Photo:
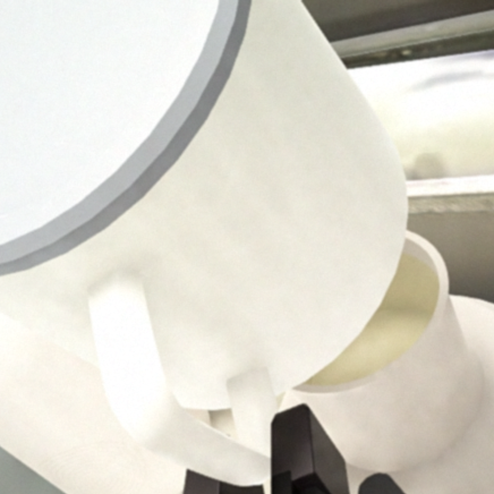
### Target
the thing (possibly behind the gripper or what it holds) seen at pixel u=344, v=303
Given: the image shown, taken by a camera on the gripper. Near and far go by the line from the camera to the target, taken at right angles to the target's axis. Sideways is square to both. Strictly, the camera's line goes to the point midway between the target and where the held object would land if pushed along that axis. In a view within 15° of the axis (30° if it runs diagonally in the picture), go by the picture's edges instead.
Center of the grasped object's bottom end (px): (231, 233)
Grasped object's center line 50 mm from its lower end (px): (110, 122)
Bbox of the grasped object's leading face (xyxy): [85, 78, 406, 408]
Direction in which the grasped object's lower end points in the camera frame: [0.41, 0.31, 0.86]
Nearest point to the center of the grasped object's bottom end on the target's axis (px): (281, 197)
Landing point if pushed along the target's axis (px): (301, 334)
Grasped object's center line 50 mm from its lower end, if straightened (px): (116, 66)
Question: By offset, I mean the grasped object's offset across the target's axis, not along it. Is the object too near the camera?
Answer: Yes
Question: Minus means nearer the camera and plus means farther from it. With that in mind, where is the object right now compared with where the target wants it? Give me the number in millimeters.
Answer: -1 mm
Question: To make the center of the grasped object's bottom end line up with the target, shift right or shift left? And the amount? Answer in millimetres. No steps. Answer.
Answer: Right, 16 mm
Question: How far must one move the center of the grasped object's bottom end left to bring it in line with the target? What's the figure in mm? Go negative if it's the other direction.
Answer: -16
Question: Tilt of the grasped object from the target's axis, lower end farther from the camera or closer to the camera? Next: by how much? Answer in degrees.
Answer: Farther, 17.5°
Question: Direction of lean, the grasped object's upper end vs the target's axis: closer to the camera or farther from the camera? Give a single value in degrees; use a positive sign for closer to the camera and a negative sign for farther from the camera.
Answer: 17.5
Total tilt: 18.9°
